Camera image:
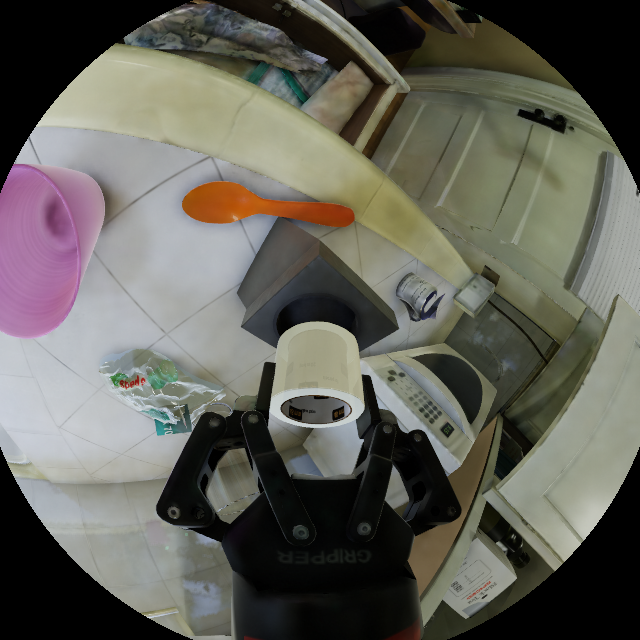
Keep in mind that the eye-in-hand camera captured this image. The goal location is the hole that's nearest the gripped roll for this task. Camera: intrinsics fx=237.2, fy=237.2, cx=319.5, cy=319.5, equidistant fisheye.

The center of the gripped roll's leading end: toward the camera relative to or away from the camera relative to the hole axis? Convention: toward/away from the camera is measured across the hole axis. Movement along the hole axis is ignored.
Away
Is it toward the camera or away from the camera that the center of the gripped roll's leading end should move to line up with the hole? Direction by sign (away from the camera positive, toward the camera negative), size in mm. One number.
-8.8
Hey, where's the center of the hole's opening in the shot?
(317, 328)
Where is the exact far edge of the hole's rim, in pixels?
(316, 353)
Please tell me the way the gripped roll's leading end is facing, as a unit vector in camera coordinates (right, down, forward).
[0.01, -0.69, 0.72]
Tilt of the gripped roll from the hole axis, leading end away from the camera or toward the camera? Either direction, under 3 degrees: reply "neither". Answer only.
neither
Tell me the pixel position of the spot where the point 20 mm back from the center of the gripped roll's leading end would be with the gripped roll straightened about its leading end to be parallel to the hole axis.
(317, 373)
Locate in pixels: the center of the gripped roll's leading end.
(317, 350)
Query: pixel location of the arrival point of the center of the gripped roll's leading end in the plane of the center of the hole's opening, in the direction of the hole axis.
(318, 336)
